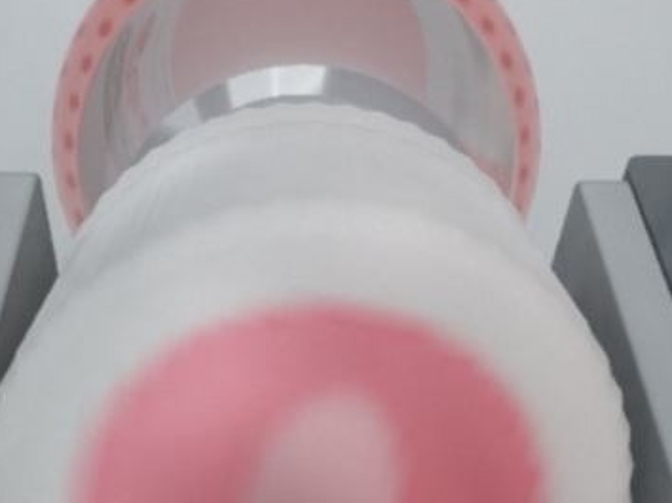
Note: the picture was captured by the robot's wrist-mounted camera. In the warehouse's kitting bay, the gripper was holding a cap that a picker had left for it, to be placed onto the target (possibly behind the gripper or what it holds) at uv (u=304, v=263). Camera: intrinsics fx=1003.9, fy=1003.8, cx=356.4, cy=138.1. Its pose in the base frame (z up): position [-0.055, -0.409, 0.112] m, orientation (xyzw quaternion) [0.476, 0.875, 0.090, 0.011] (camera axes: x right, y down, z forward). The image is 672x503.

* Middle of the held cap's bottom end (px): [305, 340]
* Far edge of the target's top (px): [313, 450]
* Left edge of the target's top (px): [101, 275]
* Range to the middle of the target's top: 7.8 cm
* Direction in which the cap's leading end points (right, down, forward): [-0.08, -0.26, 0.96]
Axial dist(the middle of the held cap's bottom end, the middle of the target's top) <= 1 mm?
No
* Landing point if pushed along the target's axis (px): [302, 266]
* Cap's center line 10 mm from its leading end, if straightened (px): [308, 411]
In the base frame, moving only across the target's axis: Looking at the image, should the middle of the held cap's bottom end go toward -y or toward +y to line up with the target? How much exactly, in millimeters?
0 mm
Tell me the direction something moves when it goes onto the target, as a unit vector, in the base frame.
[0.00, 0.00, -1.00]
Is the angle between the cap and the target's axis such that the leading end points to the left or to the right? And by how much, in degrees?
0 degrees
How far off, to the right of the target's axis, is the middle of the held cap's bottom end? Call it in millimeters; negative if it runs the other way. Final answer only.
0
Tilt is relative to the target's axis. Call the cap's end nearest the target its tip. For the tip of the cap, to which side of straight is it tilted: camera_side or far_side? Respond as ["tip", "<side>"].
["tip", "camera_side"]
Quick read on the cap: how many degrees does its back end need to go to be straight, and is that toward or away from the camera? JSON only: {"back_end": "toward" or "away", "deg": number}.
{"back_end": "toward", "deg": 5}
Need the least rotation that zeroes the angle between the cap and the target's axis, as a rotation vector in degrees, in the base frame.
[3, -4, 0]
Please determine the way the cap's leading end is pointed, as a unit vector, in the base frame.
[-0.07, -0.06, -1.00]
